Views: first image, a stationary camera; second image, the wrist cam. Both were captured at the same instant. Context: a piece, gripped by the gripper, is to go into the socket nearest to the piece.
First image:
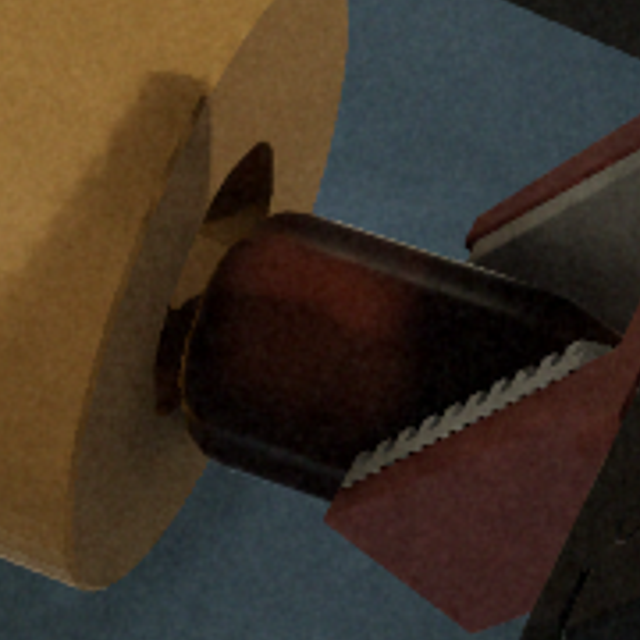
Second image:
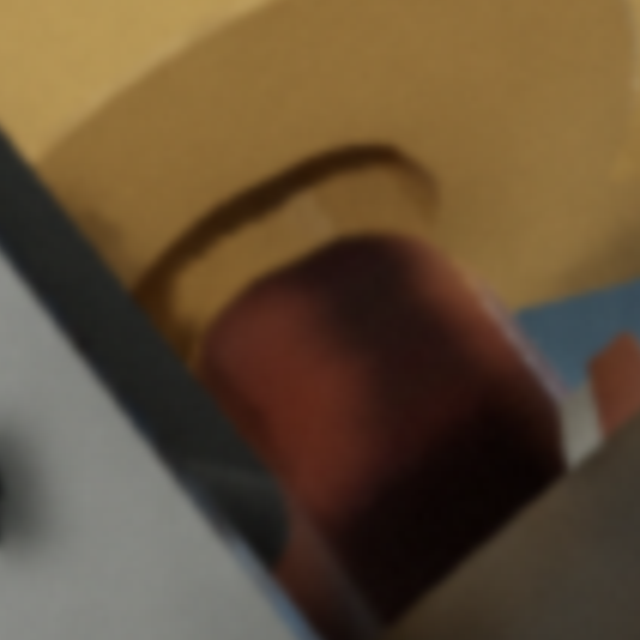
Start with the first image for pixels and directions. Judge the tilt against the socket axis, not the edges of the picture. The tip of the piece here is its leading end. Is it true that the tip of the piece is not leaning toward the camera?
Yes

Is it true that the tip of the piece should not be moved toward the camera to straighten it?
No

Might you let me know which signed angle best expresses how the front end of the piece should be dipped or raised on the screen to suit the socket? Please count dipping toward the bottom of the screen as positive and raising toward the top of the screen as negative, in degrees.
-2°

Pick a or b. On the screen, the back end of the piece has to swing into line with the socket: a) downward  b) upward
a

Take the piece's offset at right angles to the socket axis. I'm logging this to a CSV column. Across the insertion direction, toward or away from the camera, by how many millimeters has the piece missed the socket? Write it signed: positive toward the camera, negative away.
-3.8

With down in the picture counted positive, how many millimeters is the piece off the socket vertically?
3.9 mm
